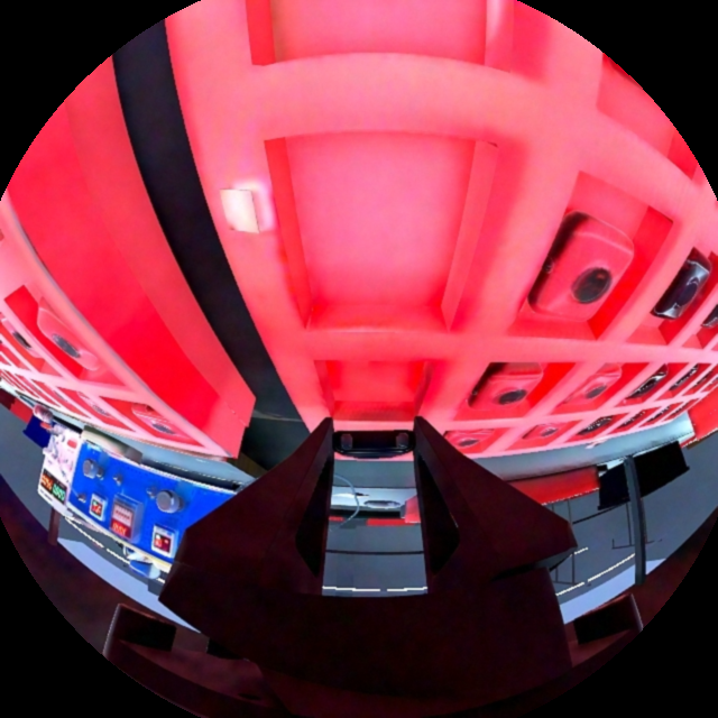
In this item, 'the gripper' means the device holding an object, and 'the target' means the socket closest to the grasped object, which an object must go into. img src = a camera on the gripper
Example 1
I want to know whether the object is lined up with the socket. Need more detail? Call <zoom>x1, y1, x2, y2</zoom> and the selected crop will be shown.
<zoom>300, 280, 520, 500</zoom>
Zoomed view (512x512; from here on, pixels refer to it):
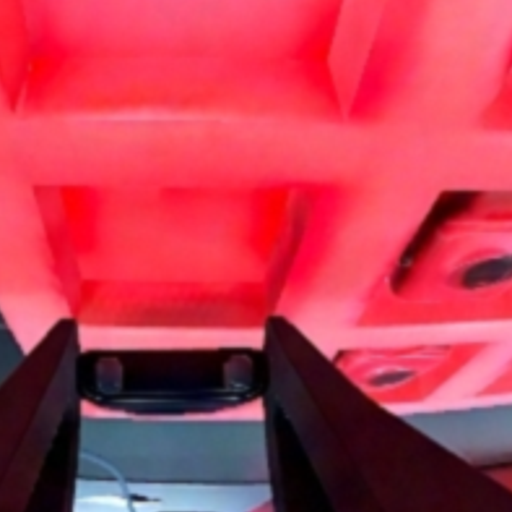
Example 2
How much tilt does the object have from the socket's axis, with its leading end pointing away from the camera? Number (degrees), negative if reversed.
-13
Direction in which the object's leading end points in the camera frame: [0.00, -0.92, 0.38]
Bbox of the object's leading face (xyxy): [69, 344, 276, 371]
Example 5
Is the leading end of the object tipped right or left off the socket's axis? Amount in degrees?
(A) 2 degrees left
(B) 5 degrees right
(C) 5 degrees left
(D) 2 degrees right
A
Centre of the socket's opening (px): x=173, y=271
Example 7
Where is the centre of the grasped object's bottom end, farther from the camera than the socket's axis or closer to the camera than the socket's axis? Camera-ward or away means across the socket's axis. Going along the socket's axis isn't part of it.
Farther
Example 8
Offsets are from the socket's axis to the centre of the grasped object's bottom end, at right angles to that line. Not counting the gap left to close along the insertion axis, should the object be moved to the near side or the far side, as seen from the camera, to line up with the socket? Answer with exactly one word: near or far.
near
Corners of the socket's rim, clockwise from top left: x=28, y=182, x=322, y=187, x=269, y=328, x=73, y=324
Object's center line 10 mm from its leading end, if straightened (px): x=169, y=410
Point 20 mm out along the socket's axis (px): x=171, y=364
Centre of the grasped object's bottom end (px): x=170, y=361
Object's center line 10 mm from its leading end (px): x=171, y=411
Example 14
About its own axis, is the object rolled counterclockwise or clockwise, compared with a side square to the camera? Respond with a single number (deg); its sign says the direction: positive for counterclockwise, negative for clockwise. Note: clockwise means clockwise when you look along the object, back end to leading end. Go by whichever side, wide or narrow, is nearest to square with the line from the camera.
-1
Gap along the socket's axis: 17.7 mm
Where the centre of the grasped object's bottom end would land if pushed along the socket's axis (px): x=172, y=281
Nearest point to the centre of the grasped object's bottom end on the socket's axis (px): x=171, y=353
